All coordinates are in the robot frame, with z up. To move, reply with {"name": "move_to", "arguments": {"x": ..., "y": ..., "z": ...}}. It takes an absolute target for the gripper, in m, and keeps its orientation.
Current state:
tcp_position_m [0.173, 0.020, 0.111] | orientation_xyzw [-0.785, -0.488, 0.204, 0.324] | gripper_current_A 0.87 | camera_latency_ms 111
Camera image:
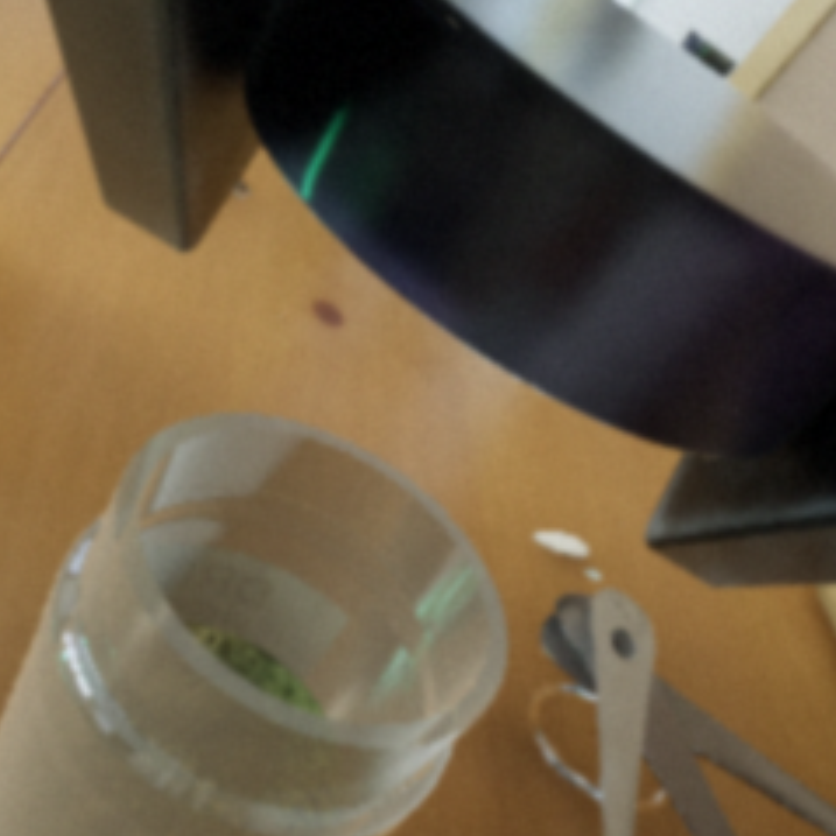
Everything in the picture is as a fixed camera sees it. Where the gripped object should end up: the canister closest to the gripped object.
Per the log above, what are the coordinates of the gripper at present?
[0.173, 0.020, 0.111]

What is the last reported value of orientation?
[-0.785, -0.488, 0.204, 0.324]

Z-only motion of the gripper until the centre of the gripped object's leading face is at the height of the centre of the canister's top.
{"name": "move_to", "arguments": {"x": 0.173, "y": 0.020, "z": 0.077}}

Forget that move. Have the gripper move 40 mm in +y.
{"name": "move_to", "arguments": {"x": 0.173, "y": 0.060, "z": 0.111}}
